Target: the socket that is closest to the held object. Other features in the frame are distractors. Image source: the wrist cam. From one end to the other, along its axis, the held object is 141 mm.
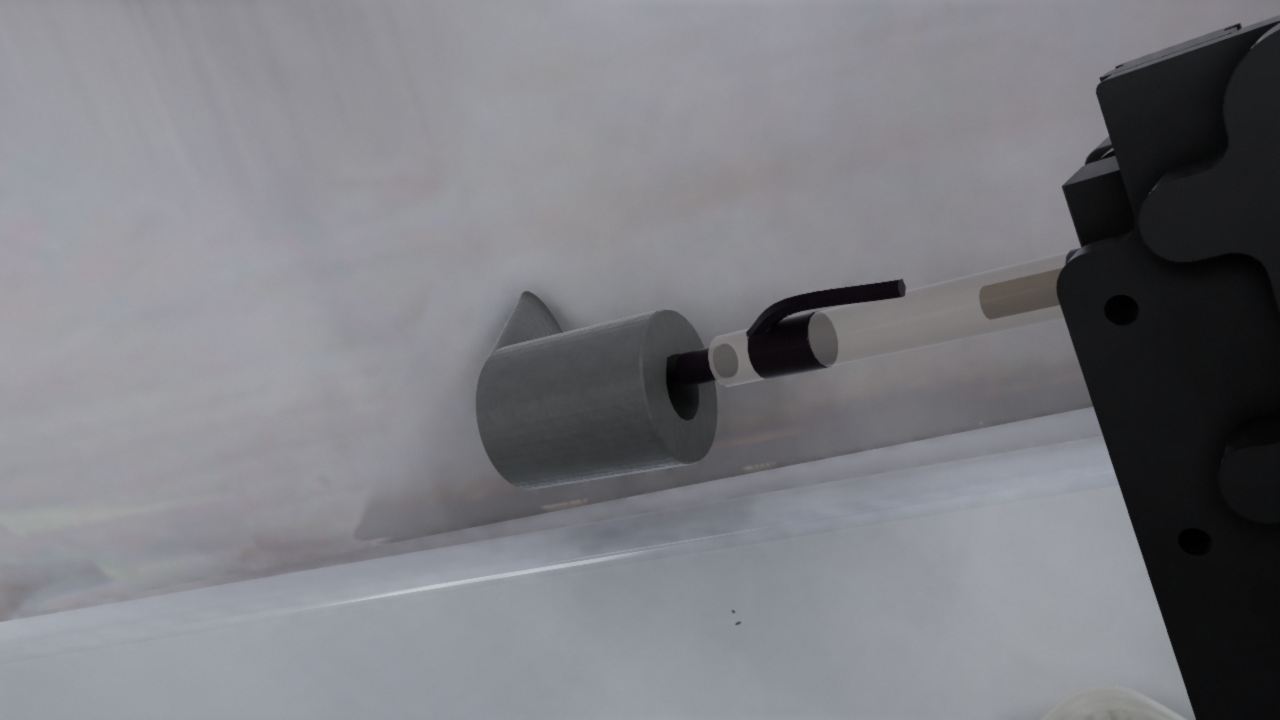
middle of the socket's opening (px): [682, 385]
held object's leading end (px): [686, 369]
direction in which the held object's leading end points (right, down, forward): [-0.75, 0.18, 0.64]
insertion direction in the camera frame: [-0.86, 0.18, 0.48]
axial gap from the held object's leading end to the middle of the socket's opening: 3 mm
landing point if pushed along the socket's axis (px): [672, 372]

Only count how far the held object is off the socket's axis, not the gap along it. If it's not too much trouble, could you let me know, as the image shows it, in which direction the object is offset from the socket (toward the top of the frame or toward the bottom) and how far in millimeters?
Toward the top of the frame, 3 mm

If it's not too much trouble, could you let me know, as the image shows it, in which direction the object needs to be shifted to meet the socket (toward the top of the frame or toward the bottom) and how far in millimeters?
Toward the bottom of the frame, 3 mm

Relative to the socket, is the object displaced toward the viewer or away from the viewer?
Toward the viewer

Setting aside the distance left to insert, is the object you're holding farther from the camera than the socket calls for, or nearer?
Nearer

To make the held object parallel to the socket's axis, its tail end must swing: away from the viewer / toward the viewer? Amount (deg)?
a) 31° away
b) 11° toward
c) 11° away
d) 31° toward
c
